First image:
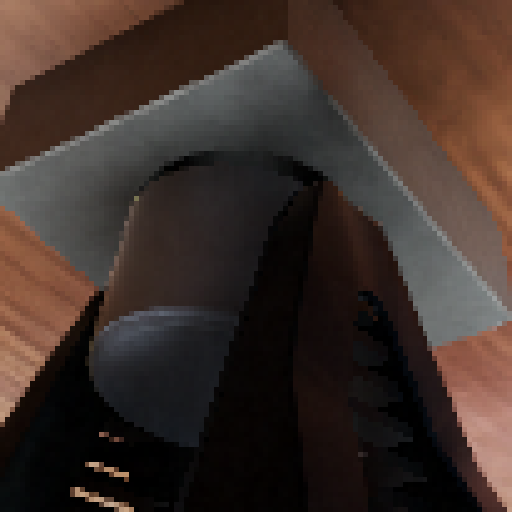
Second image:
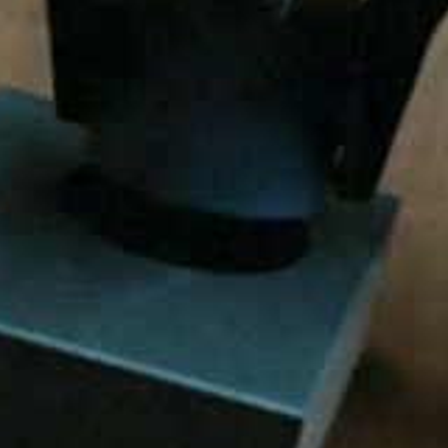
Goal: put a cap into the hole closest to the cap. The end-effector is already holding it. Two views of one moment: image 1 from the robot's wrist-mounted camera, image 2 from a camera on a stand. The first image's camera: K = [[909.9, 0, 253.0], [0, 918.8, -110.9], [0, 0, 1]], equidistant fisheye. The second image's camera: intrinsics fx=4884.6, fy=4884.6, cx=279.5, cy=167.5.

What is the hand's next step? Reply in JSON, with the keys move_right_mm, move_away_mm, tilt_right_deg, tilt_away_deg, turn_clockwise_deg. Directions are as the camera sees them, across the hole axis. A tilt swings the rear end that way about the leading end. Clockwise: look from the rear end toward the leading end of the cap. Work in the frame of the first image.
{"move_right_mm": 0.6, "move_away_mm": 2.0, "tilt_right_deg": 4, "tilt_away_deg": 4, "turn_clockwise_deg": 0}
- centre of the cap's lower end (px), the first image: (237, 245)
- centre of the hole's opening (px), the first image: (242, 224)
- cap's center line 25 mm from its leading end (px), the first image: (210, 386)
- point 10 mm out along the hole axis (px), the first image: (238, 277)
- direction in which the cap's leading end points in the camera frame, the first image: [0.12, -0.42, 0.90]
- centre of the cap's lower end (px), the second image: (203, 172)
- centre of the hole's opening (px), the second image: (185, 215)
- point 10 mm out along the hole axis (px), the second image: (202, 144)
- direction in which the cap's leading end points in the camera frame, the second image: [-0.22, 0.93, 0.29]
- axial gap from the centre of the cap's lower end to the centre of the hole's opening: 0.6 cm
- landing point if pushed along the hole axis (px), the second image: (194, 212)
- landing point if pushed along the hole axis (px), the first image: (239, 215)
